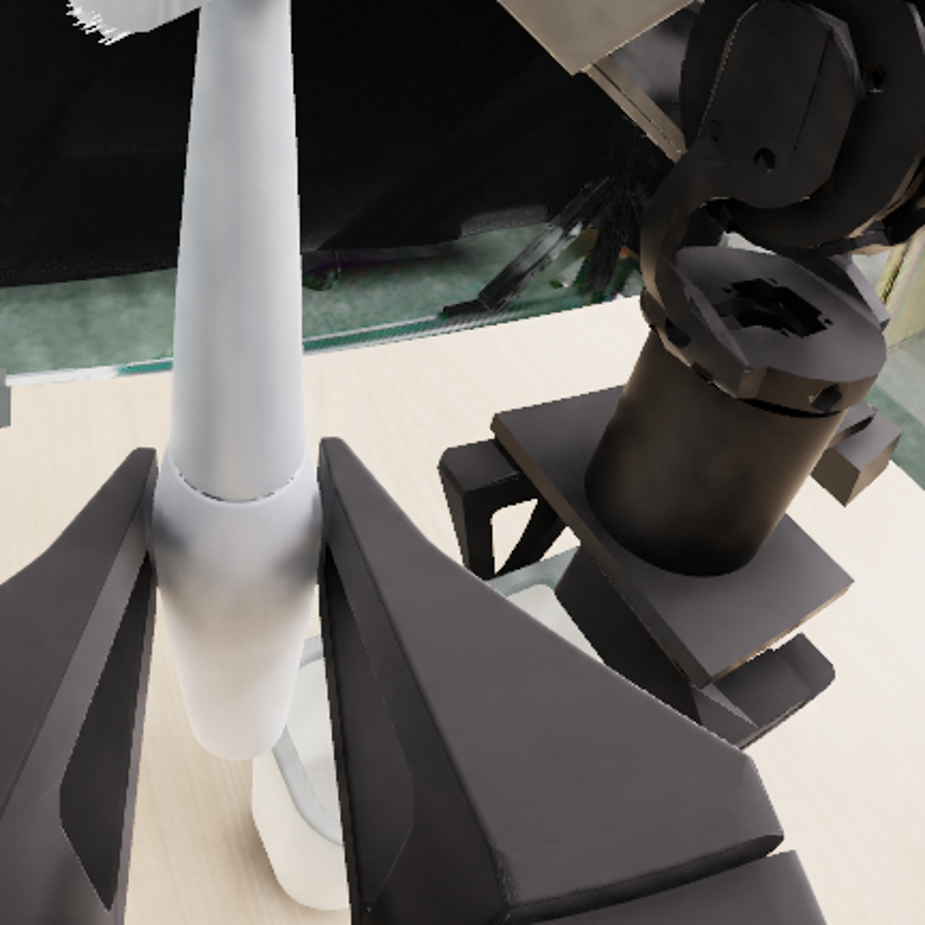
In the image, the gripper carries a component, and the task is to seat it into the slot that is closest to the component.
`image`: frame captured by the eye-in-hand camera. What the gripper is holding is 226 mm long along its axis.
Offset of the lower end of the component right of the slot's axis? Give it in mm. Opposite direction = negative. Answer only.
-30
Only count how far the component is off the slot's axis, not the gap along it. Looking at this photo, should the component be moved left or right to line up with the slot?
It should be moved right.
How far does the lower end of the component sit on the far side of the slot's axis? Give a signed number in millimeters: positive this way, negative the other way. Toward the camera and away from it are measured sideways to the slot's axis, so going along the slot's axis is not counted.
-9
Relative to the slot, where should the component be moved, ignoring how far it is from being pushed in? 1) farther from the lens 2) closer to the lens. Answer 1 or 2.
1
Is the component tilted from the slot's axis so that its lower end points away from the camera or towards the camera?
away
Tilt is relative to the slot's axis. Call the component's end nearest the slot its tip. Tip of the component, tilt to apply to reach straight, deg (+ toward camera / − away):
12°
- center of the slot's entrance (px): (345, 741)
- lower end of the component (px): (237, 719)
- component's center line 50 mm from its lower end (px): (237, 671)
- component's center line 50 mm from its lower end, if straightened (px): (242, 629)
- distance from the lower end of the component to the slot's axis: 31 mm
